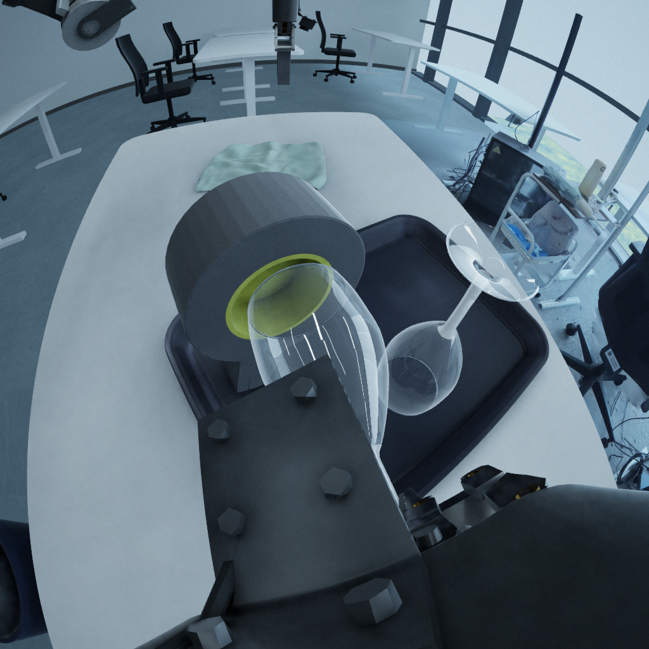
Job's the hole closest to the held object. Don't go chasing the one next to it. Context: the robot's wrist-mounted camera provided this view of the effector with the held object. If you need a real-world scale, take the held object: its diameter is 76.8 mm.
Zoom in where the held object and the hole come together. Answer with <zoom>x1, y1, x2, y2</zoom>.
<zoom>180, 160, 380, 360</zoom>
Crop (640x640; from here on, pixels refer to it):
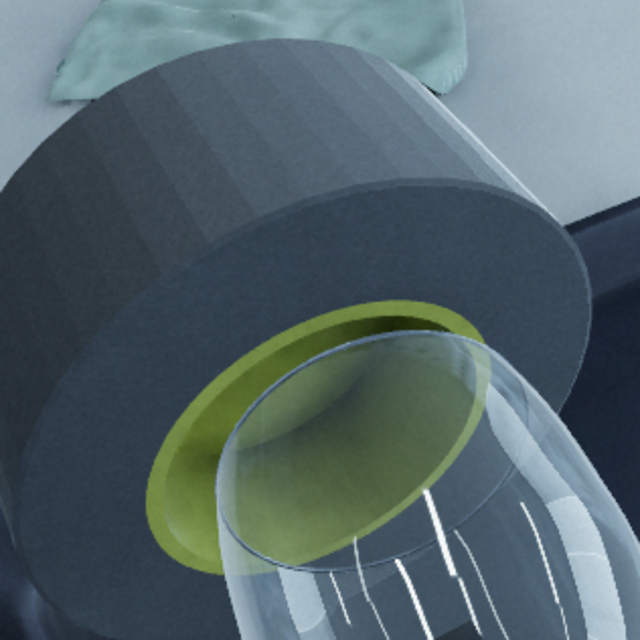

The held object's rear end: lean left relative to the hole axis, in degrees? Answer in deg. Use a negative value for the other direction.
7

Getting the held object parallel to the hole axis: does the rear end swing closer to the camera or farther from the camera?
farther

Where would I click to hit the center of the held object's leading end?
(376, 460)

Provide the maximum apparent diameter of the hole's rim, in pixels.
349

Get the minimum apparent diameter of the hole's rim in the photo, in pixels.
196

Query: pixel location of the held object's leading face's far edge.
(423, 544)

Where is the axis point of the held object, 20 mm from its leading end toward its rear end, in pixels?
(406, 528)

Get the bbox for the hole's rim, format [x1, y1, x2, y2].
[163, 315, 476, 564]

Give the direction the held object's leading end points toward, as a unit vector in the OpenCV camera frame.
[-0.36, -0.73, 0.58]

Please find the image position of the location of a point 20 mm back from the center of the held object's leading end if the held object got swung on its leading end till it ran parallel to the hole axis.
(421, 529)

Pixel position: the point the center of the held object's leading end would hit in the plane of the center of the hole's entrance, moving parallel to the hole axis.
(354, 427)
